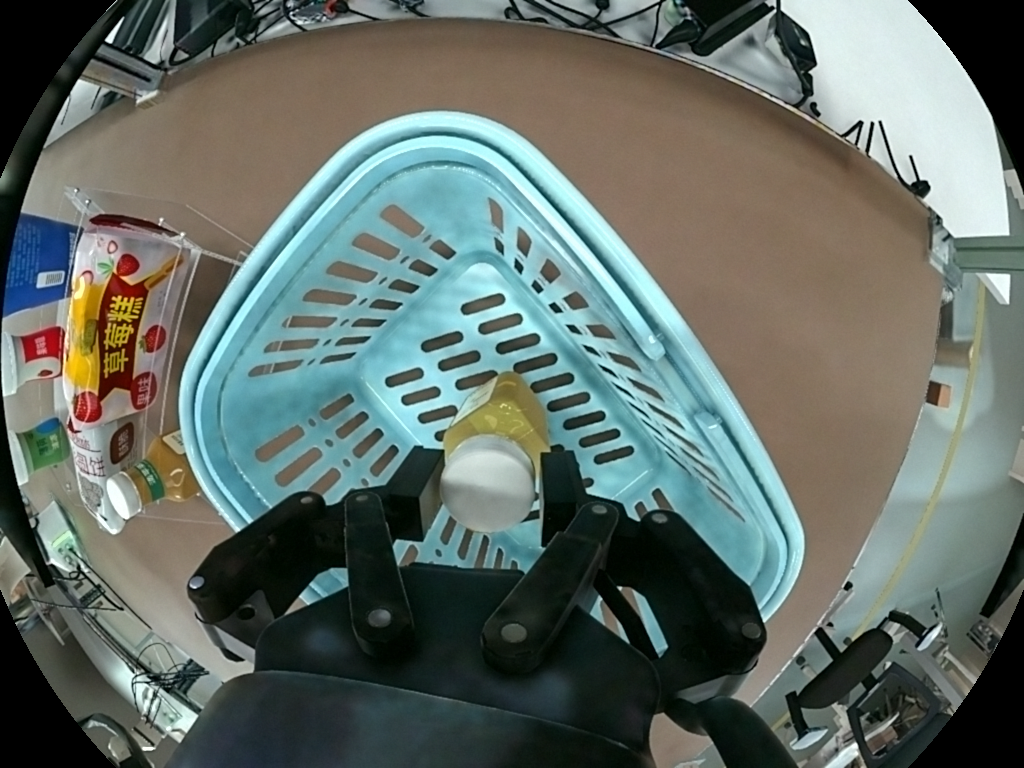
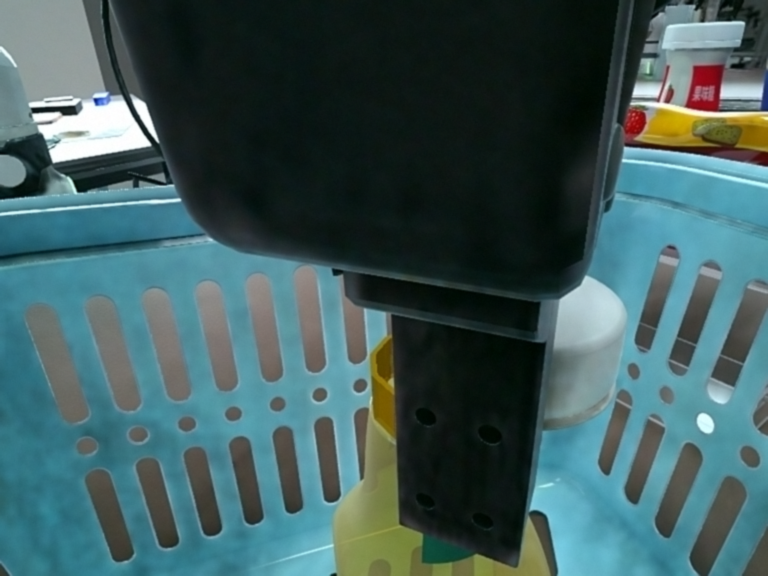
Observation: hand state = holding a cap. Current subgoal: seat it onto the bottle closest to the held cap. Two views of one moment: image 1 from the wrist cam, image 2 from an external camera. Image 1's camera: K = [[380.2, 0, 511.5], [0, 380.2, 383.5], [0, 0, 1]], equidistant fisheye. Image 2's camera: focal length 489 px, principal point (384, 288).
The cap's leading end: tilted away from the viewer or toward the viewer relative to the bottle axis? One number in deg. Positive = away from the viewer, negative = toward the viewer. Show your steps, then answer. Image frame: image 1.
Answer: If it were straight, the cap would be seen about 26° from end-on
It's seen about 27° from end-on
Its tail end leans 27 - 26 = 1° away from the viewer, so its leading end points toward the viewer
=> -1

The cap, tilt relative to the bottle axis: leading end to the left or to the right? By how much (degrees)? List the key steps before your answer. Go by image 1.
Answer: Leading end at (490, 475)
10 mm back along its center line: (488, 486)
If it were straight, that would be at (488, 486)
The difference has a component of 0.1 px to the right
At about 2.45 px/mm, that's 0.1 / 2.45 = 0.0 mm
Its tail end leans asin(0.0 / 10) = 0° that way
=> 0°

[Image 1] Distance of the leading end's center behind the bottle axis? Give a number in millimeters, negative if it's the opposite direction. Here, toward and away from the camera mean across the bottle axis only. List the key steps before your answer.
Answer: Image 1: leading end at (490, 475), bottle at (483, 504)
Image 2: leading end at (514, 367), bottle at (438, 359)
Let g be the gap along the axis, d the offset away from image 1's camera, and s the offset to the right in image 1
s ≈ 0.1 mm
In image 1 it looks -13.2 mm out along the axis: 0.51 g + 0.86 d = -13.2
In image 2 it looks -1.1 mm out along the axis: 0.83 g + 0.28 d - 0.49 s = -1.1
Solving: g = 4.9 mm, d = -18.2 mm
=> -18.2

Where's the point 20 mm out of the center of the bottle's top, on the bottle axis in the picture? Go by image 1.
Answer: (478, 528)

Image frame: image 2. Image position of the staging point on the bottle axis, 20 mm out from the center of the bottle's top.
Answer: (440, 283)

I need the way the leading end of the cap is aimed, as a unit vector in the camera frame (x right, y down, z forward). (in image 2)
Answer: [0.04, 0.90, 0.44]

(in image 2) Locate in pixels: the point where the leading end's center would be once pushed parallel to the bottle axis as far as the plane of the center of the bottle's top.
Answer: (512, 387)

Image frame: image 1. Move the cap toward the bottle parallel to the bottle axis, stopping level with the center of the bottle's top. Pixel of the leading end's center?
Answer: (491, 470)

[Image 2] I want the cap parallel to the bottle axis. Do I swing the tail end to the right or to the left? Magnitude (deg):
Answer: 0°
